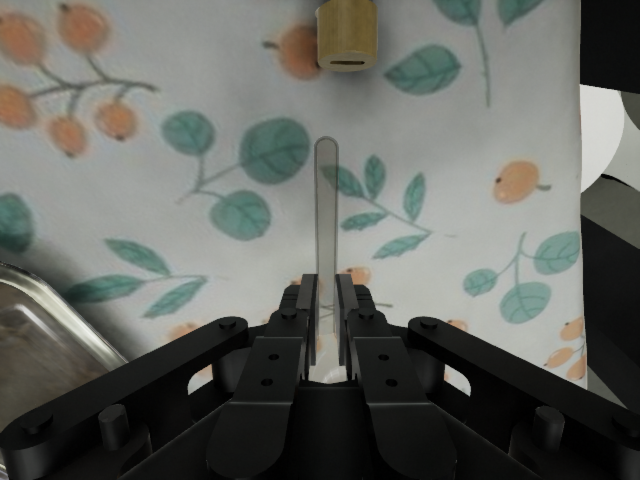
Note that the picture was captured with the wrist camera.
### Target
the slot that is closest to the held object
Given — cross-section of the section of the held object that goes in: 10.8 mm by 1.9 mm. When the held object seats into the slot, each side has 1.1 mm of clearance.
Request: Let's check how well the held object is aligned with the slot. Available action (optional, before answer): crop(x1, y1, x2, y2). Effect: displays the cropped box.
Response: crop(190, 0, 450, 260)
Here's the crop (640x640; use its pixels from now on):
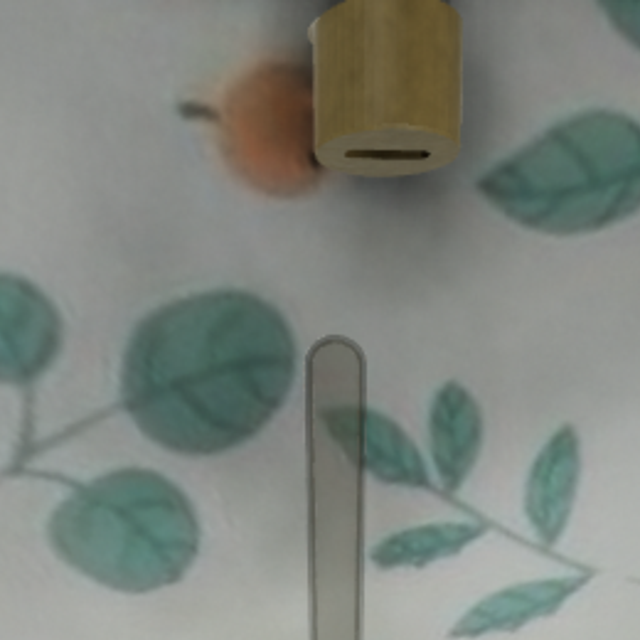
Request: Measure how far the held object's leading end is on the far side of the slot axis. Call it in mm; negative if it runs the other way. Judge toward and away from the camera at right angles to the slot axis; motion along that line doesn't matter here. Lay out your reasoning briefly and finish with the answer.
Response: Leading end at [335, 334], slot at [387, 154]
Gap along the axis ≈ 26.5 mm
Pushed straight in, it lands at [335, 160]
Its miss has a component of 4.3 px to the far side
Scale that way ≈ 2.12 px/mm
Offset = 4.3 / 2.12 = 2.0 mm
Final answer: 2.0
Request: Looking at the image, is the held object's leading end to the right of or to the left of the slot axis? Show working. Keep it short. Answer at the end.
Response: Leading end at [335, 334], slot at [387, 154]
Gap along the axis ≈ 26.5 mm
Pushed straight in, it lands at [335, 160]
Its miss has a component of 52.2 px left
Scale that way ≈ 6.45 px/mm
Offset = 52.2 / 6.45 = 8.1 mm
Final answer: left
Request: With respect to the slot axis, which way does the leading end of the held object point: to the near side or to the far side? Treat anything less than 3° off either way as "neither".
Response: near side
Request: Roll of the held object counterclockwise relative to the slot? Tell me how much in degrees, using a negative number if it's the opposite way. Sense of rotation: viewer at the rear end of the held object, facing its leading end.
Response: -14
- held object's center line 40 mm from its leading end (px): [334, 576]
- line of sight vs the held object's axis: 88°
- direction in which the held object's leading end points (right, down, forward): [0.00, -0.97, -0.24]
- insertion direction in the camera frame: [-0.01, -0.99, -0.16]
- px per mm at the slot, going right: 6.5
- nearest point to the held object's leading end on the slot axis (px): [386, 332]
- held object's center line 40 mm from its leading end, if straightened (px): [336, 579]
